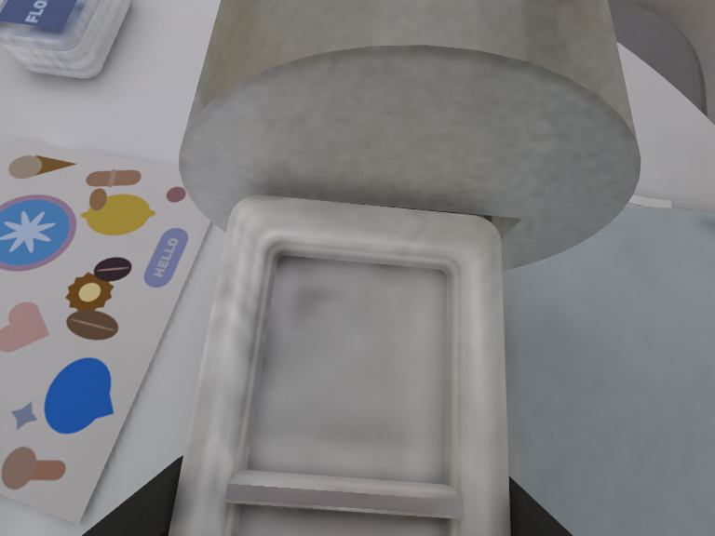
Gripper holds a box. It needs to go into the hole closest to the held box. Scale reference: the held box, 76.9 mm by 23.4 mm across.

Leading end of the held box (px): (366, 219)
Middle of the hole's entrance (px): (393, 224)
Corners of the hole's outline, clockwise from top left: (272, 196), (523, 218), (490, 248), (284, 230)
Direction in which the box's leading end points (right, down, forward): [0.08, -0.96, 0.27]
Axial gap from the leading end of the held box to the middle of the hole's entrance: 4 mm
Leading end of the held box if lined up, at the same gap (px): (392, 235)
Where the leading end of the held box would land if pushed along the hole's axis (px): (366, 207)
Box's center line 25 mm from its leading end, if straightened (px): (360, 296)
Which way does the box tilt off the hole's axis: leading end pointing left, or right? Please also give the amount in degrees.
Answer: 0°
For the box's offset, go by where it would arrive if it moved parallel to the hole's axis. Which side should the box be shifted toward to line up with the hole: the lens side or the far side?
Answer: the far side
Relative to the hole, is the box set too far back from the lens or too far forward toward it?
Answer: Too far forward toward the lens, 12 mm.
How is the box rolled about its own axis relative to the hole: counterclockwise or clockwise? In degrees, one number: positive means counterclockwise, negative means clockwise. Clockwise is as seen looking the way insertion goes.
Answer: 0
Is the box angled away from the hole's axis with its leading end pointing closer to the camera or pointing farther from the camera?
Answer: Closer
